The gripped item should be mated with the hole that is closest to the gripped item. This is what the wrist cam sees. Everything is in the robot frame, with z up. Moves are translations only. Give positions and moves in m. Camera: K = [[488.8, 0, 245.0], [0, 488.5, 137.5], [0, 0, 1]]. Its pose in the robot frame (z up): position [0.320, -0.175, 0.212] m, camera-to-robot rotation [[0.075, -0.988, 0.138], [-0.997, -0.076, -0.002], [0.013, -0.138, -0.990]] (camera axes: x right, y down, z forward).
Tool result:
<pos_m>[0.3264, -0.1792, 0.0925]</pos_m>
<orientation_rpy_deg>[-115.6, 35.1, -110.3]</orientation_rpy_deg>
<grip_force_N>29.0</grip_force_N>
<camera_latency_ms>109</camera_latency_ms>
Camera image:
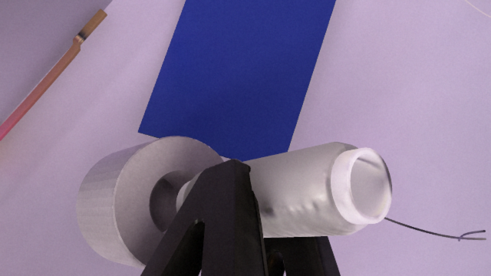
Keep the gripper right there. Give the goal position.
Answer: [0.3264, -0.1792, 0.0925]
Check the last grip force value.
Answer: 29.0 N
